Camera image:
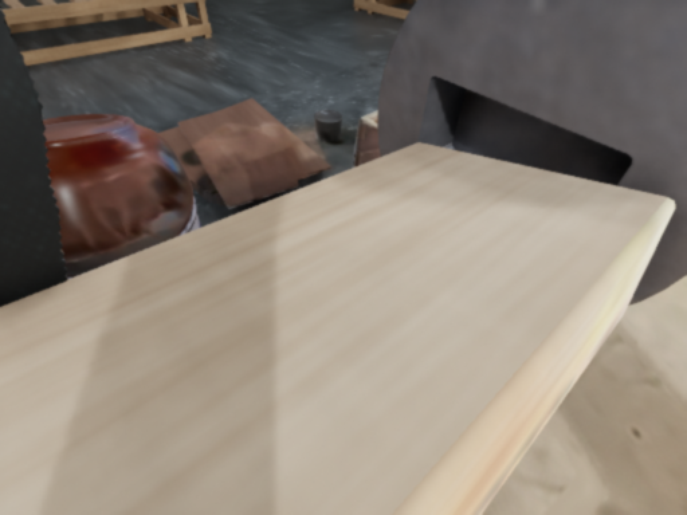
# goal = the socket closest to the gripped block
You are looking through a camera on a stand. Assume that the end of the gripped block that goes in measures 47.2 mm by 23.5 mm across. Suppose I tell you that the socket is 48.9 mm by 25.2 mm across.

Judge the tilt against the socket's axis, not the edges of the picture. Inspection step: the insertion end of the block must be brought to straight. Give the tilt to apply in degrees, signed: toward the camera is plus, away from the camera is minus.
4°
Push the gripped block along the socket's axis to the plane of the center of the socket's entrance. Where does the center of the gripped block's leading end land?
[548, 191]
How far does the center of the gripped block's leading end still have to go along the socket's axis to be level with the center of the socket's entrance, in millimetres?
16 mm
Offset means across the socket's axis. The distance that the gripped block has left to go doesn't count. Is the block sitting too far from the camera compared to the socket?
No
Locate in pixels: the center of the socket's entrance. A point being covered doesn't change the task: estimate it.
[497, 161]
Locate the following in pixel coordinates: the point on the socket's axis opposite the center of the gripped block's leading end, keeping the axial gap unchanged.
[455, 182]
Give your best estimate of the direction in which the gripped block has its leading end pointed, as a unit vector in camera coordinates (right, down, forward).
[0.75, -0.42, 0.52]
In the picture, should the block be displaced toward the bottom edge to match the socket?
No
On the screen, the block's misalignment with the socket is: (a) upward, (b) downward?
(b) downward
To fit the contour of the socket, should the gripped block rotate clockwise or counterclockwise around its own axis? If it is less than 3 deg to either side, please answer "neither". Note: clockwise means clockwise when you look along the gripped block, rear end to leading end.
Clockwise
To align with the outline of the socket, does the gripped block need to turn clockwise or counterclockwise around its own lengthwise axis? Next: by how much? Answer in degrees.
Clockwise, 13 deg
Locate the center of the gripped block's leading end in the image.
[508, 218]
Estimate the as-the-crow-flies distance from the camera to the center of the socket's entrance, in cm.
9.8 cm
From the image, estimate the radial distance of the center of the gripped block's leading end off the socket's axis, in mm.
14 mm
